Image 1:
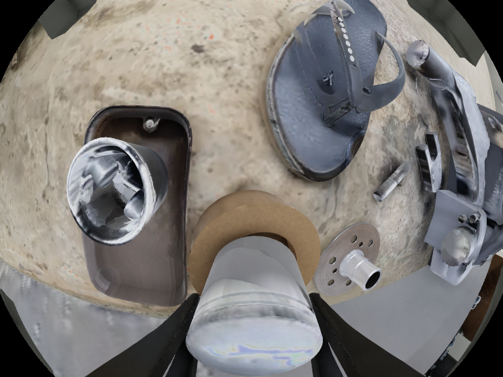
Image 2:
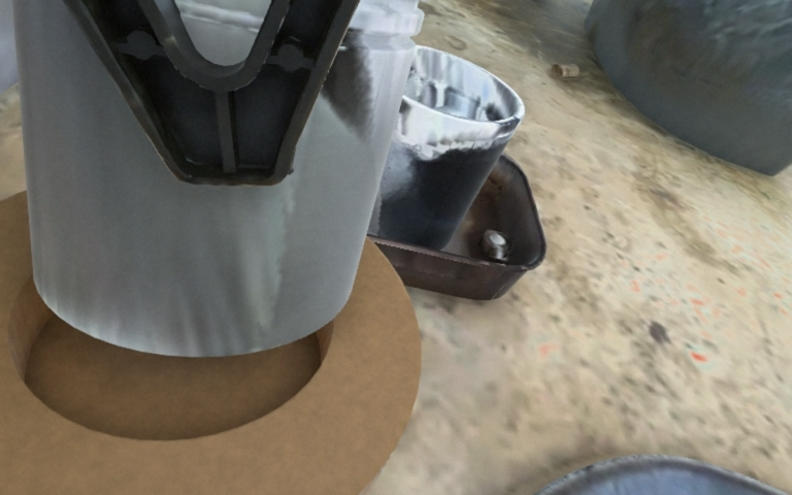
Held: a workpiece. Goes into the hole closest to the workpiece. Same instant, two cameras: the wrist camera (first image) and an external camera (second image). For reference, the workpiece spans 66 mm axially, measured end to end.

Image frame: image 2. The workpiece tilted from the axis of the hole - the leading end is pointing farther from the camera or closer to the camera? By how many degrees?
12 degrees closer
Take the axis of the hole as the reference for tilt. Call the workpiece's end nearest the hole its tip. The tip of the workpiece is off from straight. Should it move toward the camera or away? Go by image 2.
away
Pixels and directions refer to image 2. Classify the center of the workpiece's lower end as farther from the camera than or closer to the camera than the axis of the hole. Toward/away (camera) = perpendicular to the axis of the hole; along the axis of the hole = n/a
Farther
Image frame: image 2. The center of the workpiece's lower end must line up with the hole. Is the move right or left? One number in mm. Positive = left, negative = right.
3.6
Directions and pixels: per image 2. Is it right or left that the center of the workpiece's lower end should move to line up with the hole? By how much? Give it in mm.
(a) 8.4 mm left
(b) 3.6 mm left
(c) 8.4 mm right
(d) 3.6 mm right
b
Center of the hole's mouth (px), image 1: [259, 269]
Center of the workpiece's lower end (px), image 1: [255, 273]
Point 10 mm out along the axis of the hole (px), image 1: [263, 277]
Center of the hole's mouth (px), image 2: [189, 305]
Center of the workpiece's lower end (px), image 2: [209, 261]
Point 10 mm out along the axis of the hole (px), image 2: [189, 272]
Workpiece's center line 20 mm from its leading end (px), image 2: [215, 171]
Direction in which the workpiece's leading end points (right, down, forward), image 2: [-0.23, 0.85, 0.47]
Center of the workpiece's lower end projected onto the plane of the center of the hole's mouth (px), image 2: [208, 288]
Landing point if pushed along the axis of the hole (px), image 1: [252, 267]
